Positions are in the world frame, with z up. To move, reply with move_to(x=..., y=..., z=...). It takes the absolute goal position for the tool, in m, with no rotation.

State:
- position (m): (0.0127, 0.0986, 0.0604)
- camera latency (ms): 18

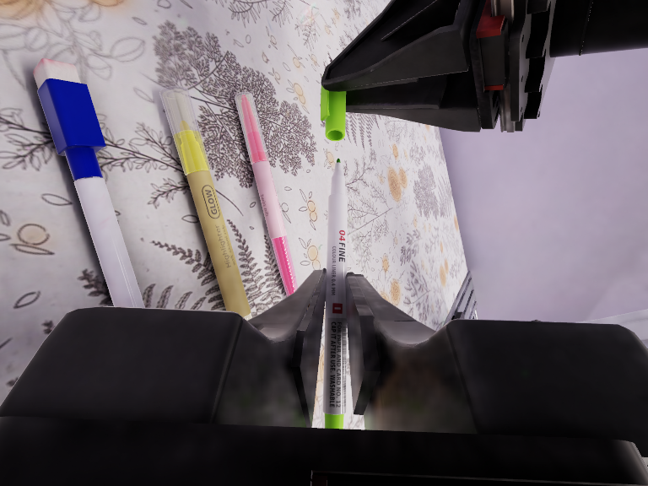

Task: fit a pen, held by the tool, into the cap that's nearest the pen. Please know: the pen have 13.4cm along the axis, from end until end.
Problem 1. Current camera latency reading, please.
18 ms
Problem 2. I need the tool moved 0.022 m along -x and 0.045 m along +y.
move_to(x=-0.0093, y=0.1436, z=0.0604)
